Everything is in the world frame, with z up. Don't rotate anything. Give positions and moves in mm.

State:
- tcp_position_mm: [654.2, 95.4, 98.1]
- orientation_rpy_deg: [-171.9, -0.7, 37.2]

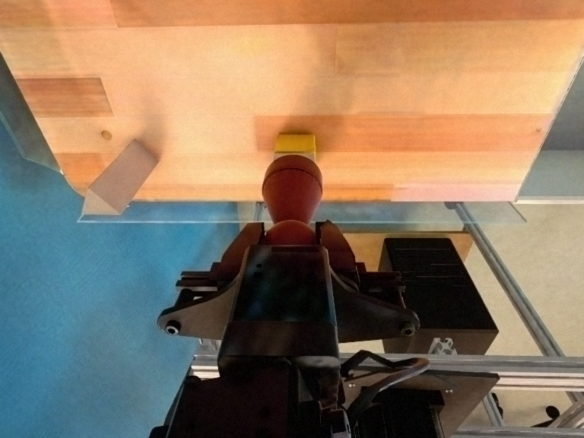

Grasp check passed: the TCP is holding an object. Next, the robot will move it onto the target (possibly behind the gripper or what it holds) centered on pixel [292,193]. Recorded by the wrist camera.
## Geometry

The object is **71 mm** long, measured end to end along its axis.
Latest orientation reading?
[-171.9, -0.7, 37.2]

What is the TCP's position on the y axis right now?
95.4

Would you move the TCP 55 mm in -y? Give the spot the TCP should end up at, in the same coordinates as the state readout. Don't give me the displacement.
[654.2, 40.4, 98.1]
